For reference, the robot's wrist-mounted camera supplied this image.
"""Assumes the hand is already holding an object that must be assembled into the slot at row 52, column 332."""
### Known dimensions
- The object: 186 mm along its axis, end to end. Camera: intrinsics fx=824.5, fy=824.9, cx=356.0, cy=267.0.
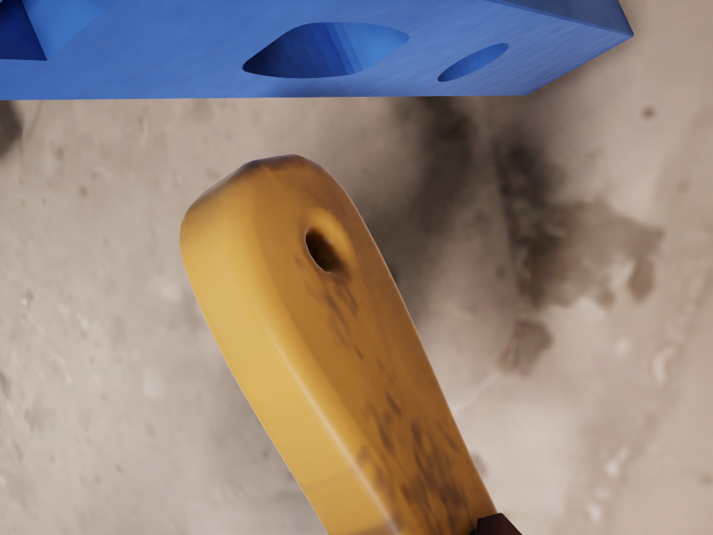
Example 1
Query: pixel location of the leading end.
(245, 173)
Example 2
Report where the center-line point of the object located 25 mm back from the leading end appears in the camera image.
(313, 311)
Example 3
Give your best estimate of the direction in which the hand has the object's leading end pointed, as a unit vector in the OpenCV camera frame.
[-0.44, -0.89, 0.05]
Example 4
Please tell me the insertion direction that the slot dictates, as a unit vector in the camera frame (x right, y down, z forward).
[-0.40, -0.91, 0.05]
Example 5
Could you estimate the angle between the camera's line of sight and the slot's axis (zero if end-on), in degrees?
73
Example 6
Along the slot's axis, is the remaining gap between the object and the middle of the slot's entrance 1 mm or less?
No
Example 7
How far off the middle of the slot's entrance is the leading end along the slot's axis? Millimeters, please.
14.4 mm
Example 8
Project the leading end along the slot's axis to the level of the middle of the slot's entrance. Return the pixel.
(210, 94)
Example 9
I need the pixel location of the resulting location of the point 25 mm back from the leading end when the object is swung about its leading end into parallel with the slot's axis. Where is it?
(307, 314)
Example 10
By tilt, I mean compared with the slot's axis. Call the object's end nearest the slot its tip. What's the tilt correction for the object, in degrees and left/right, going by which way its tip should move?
3° right
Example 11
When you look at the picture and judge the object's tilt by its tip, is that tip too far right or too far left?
The tip is too far left.
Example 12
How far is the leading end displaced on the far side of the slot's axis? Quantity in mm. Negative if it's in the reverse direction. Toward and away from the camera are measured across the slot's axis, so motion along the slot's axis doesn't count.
-5.9
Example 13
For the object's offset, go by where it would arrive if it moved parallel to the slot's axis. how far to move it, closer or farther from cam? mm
farther, 5.9 mm
